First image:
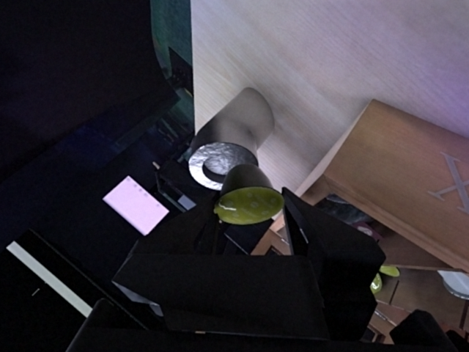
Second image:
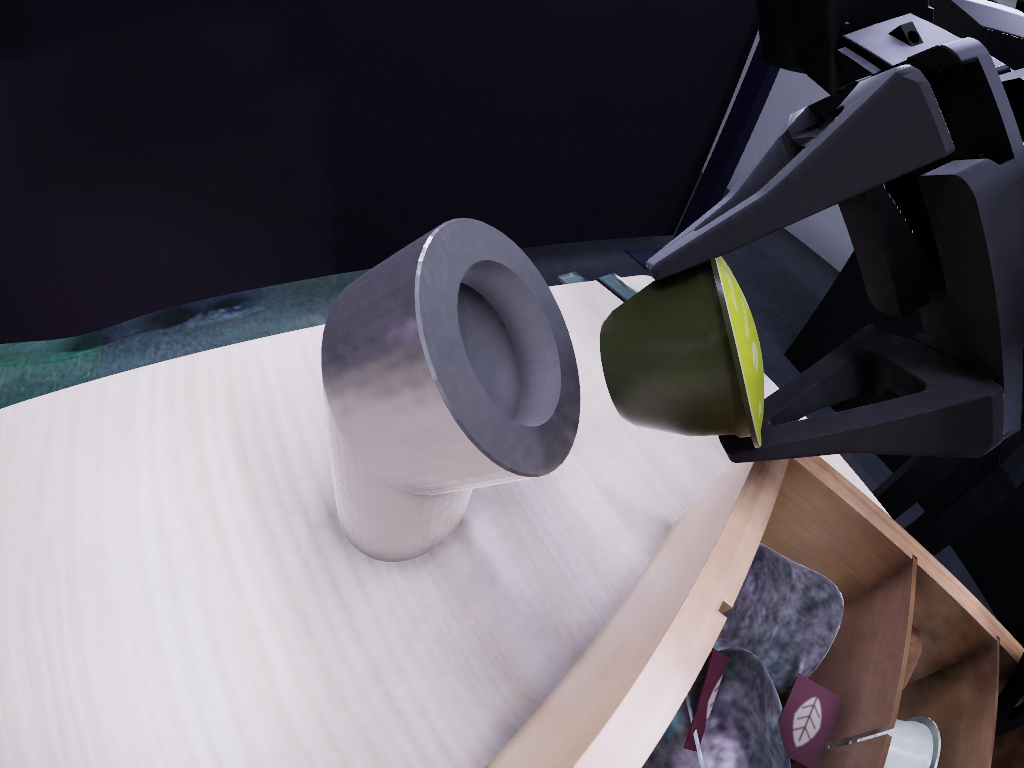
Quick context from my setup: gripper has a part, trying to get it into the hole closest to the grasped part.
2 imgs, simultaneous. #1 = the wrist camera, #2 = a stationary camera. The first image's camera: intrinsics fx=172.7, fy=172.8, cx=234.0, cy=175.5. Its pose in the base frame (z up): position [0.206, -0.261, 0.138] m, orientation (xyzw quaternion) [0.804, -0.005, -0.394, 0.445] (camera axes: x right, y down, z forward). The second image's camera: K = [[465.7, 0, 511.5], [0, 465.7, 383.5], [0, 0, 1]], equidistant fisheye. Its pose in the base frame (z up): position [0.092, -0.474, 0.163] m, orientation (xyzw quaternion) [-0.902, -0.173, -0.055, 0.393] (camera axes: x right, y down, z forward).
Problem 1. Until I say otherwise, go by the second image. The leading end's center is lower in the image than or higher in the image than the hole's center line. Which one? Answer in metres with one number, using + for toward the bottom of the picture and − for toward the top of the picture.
0.016

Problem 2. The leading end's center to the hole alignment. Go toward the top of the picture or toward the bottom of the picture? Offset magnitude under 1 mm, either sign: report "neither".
Up

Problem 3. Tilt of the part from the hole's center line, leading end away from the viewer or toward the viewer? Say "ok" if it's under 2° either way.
ok

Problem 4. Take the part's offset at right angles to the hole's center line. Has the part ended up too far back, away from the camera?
Yes

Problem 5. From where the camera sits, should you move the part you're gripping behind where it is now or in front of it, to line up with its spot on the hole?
In front
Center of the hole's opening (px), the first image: [224, 170]
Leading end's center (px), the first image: [244, 173]
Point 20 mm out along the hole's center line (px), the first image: [223, 185]
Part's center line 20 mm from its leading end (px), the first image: [246, 192]
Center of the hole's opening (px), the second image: [515, 340]
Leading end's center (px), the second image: [617, 371]
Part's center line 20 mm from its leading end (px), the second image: [687, 355]
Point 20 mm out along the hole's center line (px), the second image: [583, 315]
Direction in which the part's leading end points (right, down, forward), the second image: [-0.83, 0.20, 0.51]
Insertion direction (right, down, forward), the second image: [-0.81, 0.26, 0.53]
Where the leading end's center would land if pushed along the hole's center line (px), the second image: [562, 387]
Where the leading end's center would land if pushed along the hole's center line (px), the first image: [243, 160]
